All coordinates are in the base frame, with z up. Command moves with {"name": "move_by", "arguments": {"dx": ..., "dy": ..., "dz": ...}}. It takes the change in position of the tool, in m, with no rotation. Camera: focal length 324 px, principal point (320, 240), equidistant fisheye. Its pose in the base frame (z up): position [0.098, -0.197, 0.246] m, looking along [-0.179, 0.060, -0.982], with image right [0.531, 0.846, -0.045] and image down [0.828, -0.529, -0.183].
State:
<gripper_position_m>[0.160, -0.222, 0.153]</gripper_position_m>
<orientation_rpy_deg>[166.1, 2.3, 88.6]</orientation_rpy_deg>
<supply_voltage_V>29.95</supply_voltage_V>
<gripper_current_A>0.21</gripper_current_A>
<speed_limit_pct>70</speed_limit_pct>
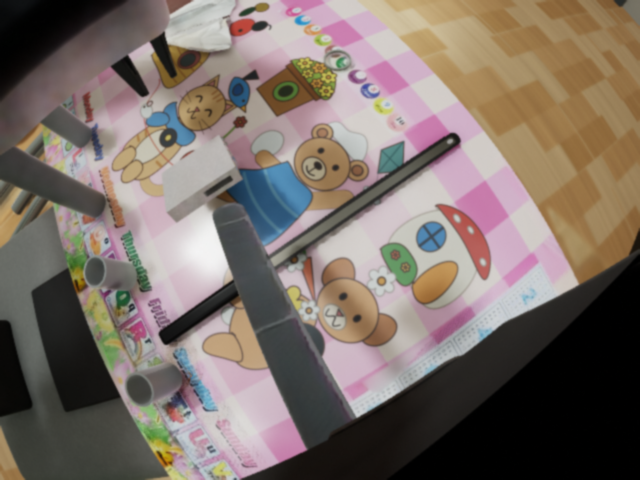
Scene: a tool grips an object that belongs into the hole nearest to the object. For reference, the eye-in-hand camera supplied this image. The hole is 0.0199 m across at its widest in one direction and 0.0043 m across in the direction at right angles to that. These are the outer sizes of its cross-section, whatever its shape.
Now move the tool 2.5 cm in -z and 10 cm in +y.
{"name": "move_by", "arguments": {"dx": 0.000, "dy": 0.100, "dz": -0.025}}
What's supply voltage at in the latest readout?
29.95 V
